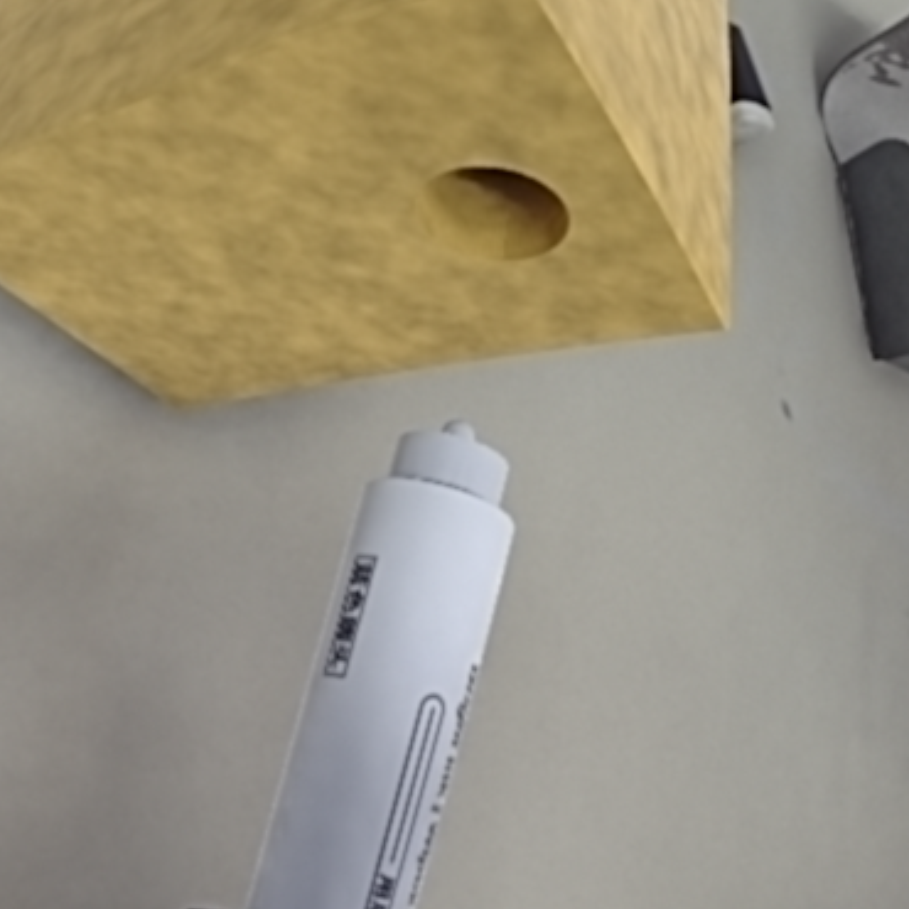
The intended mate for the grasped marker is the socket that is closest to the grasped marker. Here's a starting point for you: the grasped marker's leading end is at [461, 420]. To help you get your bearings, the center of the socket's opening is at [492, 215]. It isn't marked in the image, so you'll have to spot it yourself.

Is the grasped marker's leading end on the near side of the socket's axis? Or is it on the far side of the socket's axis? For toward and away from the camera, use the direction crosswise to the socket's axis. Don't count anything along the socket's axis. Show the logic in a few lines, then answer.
Leading end at [461, 420], socket at [492, 215]
Gap along the axis ≈ 25.1 mm
Pushed straight in, it lands at [493, 196]
Its miss has a component of 19.4 px to the near side
Scale that way ≈ 6.16 px/mm
Offset = 19.4 / 6.16 = 3.1 mm
Answer: near side
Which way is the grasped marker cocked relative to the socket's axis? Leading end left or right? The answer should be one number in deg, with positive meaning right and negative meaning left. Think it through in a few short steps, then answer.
Leading end at [461, 420]
30 mm back along its center line: [372, 756]
If it were straight, that would be at [408, 759]
The difference has a component of 37.0 px left
At about 12.43 px/mm, that's 37.0 / 12.43 = 3.0 mm
Its rear end leans asin(3.0 / 30) = 6° that way, so its leading end points right
Answer: +6
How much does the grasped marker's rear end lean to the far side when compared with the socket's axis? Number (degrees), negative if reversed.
+7
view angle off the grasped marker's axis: 70 degrees
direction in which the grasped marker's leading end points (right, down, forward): [0.27, -0.96, 0.11]
